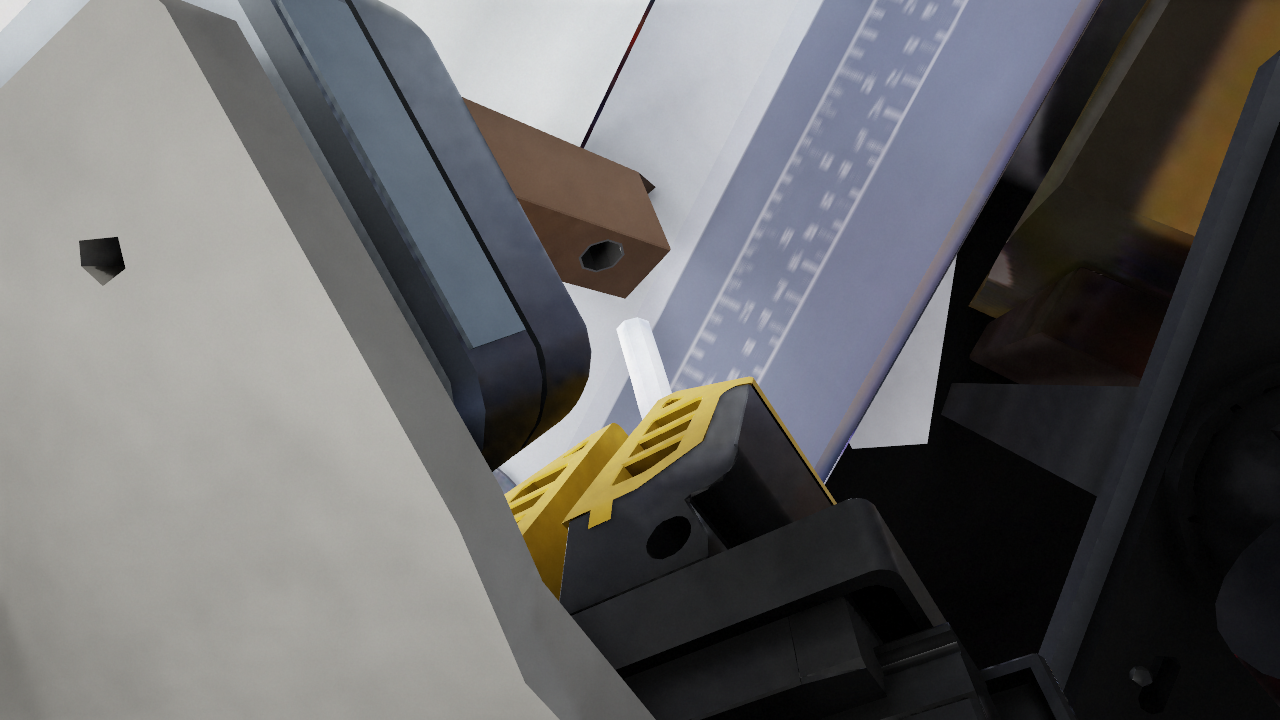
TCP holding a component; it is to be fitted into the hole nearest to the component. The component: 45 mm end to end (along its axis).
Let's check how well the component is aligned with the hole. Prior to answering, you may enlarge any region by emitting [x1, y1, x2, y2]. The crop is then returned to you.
[470, 130, 750, 410]
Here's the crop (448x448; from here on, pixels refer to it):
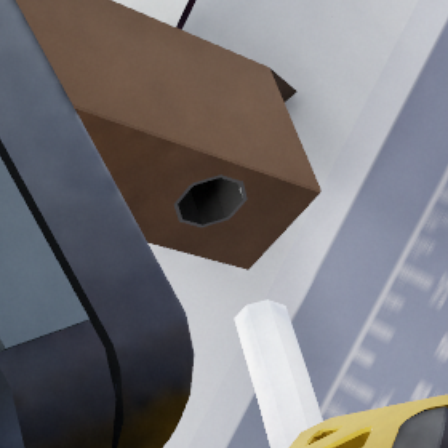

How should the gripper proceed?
Swing the component's rear end 3.8° right and 5.3° to the far side, pivoting on its leading end. Shift the component 1.4 mm left and 5.1 mm to the far side. Then guide it straight in.

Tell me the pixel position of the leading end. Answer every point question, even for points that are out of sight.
[261, 318]

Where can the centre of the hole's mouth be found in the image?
[210, 201]

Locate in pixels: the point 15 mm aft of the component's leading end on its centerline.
[282, 397]

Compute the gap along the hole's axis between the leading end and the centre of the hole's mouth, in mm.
29.1

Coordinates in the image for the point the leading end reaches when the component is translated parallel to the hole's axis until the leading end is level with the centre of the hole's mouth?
[212, 179]
